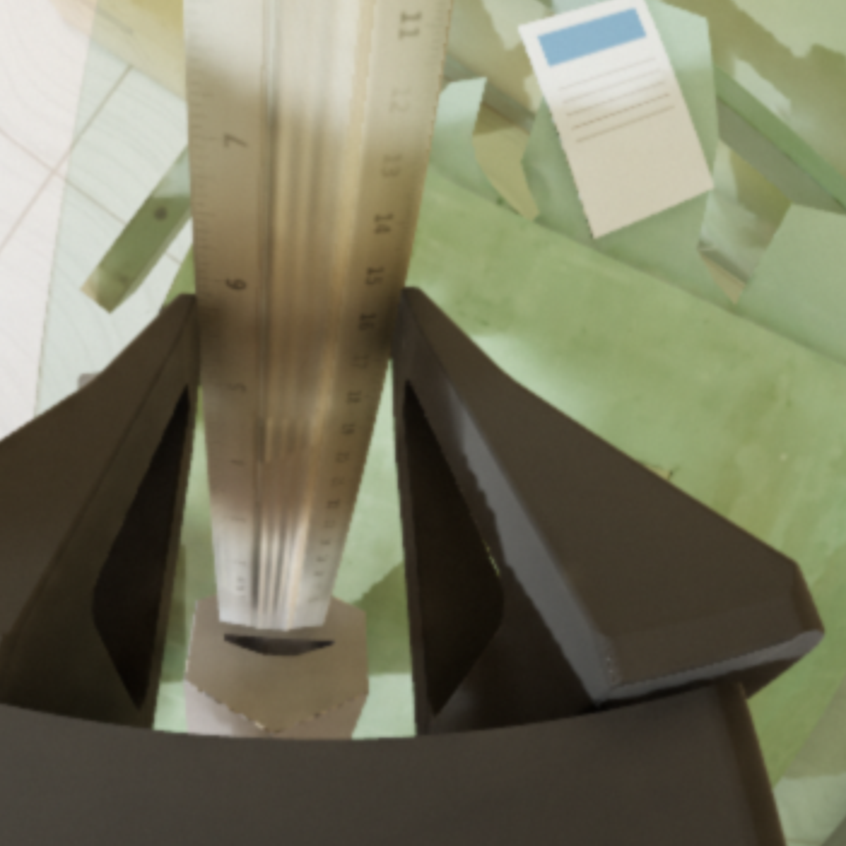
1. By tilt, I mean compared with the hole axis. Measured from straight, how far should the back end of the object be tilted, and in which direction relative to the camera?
12°, away from the camera

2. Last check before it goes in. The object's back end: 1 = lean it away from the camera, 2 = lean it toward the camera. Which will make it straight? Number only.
1

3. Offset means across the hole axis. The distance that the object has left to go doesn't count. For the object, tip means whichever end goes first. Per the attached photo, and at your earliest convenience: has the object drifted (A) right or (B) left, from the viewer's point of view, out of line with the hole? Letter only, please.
B

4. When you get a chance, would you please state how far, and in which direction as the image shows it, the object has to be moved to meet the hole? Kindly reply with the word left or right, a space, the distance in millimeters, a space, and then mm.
right 3.1 mm
